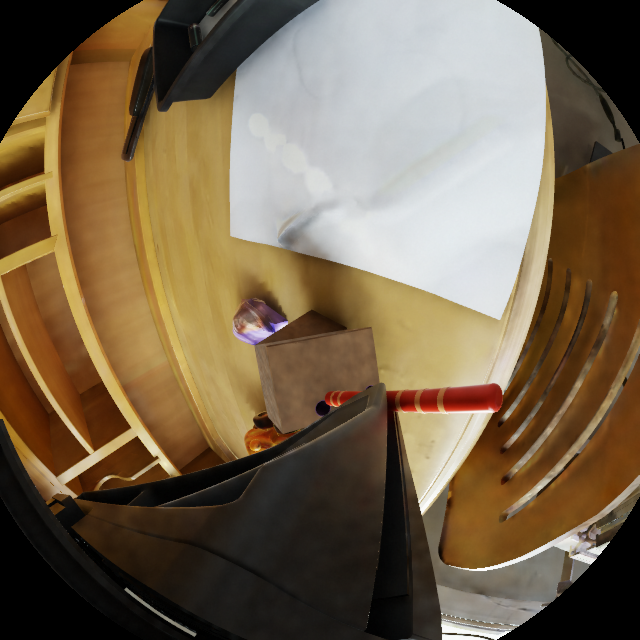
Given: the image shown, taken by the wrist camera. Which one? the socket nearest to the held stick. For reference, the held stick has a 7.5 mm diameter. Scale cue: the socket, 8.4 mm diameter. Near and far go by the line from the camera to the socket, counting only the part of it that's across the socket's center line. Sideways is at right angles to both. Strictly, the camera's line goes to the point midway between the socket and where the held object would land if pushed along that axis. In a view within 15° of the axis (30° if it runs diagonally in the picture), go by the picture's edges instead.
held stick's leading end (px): (330, 398)
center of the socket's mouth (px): (323, 408)
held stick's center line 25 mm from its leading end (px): (358, 399)
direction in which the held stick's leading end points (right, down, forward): [-0.43, 0.24, 0.87]
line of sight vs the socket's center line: 29°
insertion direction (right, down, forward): [-0.42, 0.09, 0.90]
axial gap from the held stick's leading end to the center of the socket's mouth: 9.7 mm
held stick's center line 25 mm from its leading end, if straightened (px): (357, 409)
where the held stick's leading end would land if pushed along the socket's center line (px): (321, 394)
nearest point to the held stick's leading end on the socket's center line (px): (331, 412)

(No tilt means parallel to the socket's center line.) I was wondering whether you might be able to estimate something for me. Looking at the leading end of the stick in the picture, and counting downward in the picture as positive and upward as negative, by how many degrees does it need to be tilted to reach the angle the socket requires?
-9°

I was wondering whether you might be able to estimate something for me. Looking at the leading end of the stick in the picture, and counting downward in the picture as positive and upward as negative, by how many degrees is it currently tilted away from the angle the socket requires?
+9°

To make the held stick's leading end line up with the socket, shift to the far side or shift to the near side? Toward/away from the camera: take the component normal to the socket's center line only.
far side

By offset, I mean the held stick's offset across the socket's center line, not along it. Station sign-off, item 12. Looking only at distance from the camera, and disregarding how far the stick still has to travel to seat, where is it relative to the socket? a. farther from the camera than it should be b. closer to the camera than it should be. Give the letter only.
b

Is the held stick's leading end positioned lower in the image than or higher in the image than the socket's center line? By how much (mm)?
6.2 mm higher

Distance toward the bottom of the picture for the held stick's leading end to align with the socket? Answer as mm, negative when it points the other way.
6.2
